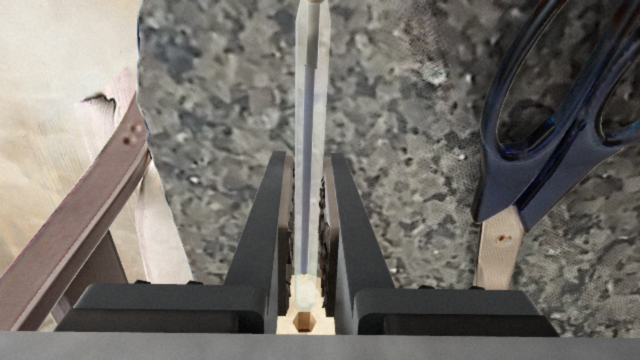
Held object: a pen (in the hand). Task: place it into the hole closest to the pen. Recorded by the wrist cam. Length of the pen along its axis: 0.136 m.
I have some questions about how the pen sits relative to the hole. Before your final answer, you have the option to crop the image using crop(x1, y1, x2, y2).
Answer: crop(250, 230, 350, 330)
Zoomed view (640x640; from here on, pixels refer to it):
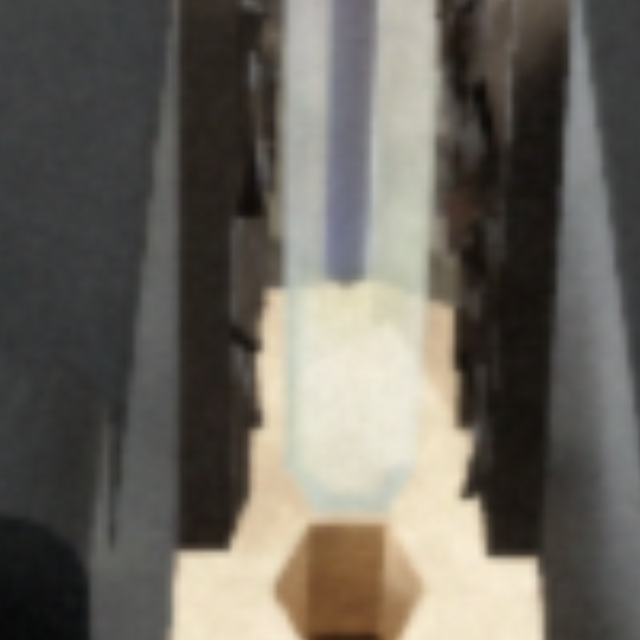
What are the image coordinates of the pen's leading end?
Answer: (350, 465)
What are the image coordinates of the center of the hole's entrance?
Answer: (349, 588)
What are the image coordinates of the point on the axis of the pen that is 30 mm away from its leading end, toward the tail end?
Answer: (359, 154)
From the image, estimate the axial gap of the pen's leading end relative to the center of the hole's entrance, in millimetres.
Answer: 2.2 mm
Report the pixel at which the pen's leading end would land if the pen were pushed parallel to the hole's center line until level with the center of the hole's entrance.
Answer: (349, 480)
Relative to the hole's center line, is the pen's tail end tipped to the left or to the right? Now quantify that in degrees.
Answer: Left, 1.2°
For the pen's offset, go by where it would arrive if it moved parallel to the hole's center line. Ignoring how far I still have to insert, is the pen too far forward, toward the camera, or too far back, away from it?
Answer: It's too far back.
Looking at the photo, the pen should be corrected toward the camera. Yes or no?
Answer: Yes
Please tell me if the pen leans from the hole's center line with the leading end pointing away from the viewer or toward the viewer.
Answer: Toward
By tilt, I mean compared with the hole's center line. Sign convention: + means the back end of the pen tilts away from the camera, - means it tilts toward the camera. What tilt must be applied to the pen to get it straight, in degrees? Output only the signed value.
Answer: -9.2
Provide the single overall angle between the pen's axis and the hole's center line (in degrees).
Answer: 9.3°
